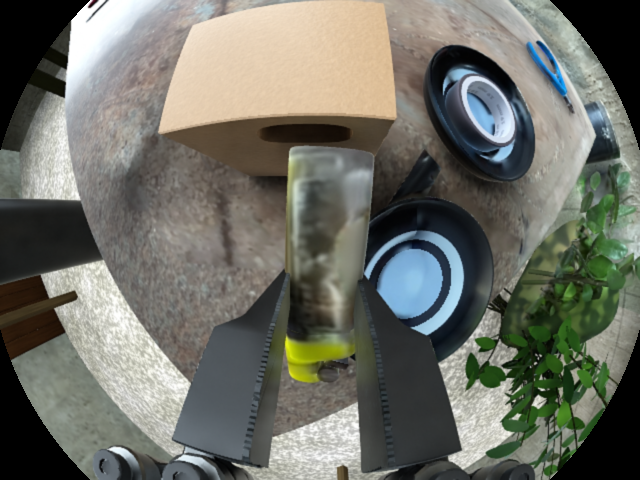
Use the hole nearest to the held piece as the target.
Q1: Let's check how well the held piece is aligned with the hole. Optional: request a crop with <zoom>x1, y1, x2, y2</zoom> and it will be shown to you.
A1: <zoom>90, 40, 480, 430</zoom>
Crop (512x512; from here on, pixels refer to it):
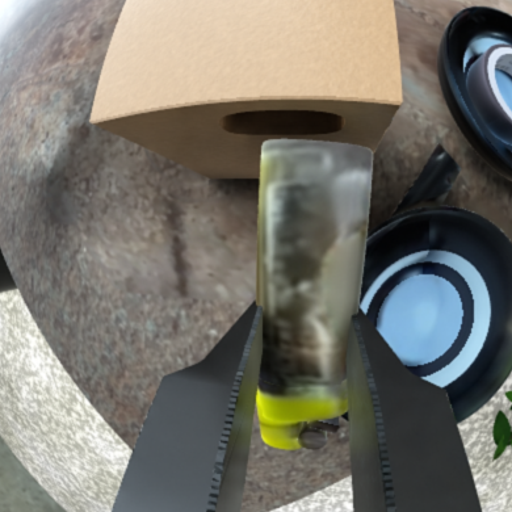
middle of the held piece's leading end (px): (316, 142)
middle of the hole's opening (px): (280, 123)
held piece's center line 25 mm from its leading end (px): (310, 253)
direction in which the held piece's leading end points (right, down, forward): [0.05, -0.97, -0.23]
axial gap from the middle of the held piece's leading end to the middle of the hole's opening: 4 mm
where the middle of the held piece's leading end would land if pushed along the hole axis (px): (316, 127)

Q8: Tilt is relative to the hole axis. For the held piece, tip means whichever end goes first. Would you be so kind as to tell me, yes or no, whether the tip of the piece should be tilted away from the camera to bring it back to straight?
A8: Yes

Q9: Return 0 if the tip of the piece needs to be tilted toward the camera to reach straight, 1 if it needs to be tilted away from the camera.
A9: 1

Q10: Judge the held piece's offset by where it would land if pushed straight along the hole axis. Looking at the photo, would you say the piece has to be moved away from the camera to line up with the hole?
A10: No

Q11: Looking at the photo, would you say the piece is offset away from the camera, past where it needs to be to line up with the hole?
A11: Yes

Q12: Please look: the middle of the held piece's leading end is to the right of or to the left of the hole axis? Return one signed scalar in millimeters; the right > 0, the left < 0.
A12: 8
